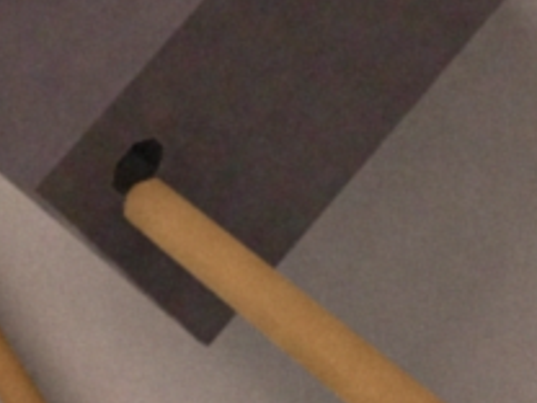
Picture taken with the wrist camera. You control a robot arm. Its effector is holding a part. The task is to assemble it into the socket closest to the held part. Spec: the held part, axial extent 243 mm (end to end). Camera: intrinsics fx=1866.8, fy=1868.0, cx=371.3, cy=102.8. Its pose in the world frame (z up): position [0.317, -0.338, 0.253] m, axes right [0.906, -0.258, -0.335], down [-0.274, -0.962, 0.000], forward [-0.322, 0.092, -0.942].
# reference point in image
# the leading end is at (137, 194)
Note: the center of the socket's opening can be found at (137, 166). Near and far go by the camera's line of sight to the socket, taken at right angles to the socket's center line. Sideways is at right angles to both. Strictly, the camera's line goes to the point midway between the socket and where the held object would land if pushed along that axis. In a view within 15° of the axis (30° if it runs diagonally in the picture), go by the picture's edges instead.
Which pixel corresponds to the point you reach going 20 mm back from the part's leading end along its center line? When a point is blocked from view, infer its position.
(291, 319)
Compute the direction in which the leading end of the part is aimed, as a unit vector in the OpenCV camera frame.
[-0.72, -0.51, 0.47]
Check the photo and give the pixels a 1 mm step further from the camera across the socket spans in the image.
6.1
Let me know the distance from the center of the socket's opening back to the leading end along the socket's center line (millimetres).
1.4
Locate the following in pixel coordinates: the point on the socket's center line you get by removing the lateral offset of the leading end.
(148, 174)
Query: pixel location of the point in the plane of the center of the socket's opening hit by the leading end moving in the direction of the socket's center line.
(126, 186)
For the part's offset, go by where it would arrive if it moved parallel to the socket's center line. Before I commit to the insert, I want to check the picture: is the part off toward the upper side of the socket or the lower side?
It's off toward the lower side in the picture.
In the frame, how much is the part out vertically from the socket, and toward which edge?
2.0 mm, toward the bottom edge
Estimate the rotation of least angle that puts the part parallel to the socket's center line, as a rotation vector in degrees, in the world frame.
[-1, -1, 1]
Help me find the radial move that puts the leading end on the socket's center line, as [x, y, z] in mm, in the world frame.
[1.5, 1.4, -0.1]
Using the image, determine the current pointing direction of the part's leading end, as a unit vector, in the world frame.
[-0.66, 0.72, -0.20]
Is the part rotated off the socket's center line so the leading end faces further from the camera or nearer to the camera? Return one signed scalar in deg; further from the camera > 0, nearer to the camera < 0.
-1
